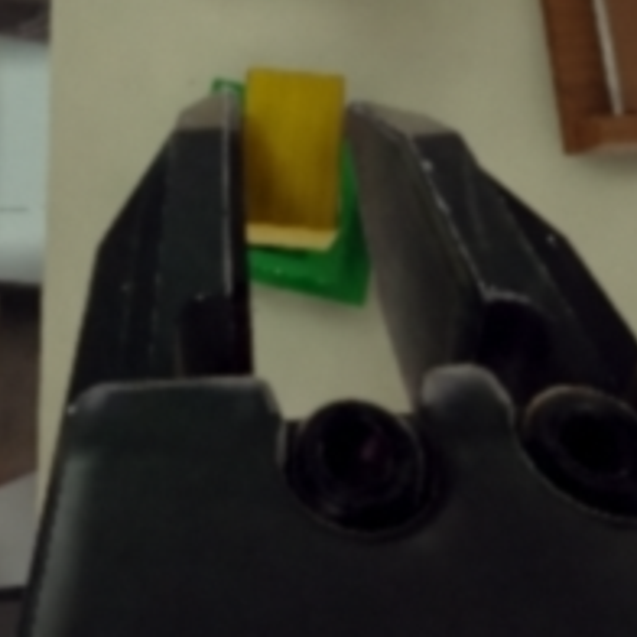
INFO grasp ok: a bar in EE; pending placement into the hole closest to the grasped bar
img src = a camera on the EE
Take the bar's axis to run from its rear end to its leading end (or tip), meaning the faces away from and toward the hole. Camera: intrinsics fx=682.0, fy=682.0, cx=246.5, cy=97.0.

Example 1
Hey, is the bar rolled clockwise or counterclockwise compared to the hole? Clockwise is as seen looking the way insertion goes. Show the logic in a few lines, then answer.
Across its leading end, its midline runs from (241, 166) to (333, 174)
Matched to the hole, that would run from (241, 160) to (332, 180)
So it's rolled about 7° counterclockwise
=> Counterclockwise

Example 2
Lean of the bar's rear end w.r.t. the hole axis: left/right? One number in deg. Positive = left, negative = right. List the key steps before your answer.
Leading end at (286, 170)
10 mm back along its center line: (289, 153)
If it were straight, that would be at (290, 161)
The difference has a component of 0.7 px left
At about 6.27 px/mm, that's 0.7 / 6.27 = 0.1 mm
Its rear end leans asin(0.1 / 10) = 1° that way, so its leading end points right
=> 1

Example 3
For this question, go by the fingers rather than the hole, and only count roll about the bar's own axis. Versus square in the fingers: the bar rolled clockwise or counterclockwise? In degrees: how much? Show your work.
Across its leading end, its midline runs from (241, 166) to (333, 174)
Square in the fingers, that would run from (240, 172) to (333, 168)
So it's rolled about 8° clockwise
=> 8° clockwise

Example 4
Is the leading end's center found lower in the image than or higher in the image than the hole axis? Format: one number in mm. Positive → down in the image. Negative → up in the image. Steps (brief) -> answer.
Leading end at (286, 170), hole at (285, 191)
Gap along the axis ≈ 32.4 mm
Pushed straight in, it lands at (278, 192)
Its miss has a component of 0.9 px down in the image
Scale that way ≈ 4.57 px/mm
Offset = 0.9 / 4.57 = 0.2 mm
=> 0.2

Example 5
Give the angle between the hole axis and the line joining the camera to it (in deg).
7

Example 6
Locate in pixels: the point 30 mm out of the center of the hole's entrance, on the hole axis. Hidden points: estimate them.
(295, 171)

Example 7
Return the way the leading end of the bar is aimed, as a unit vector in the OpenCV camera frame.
[0.01, 0.37, 0.93]

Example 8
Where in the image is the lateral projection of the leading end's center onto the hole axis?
(296, 169)
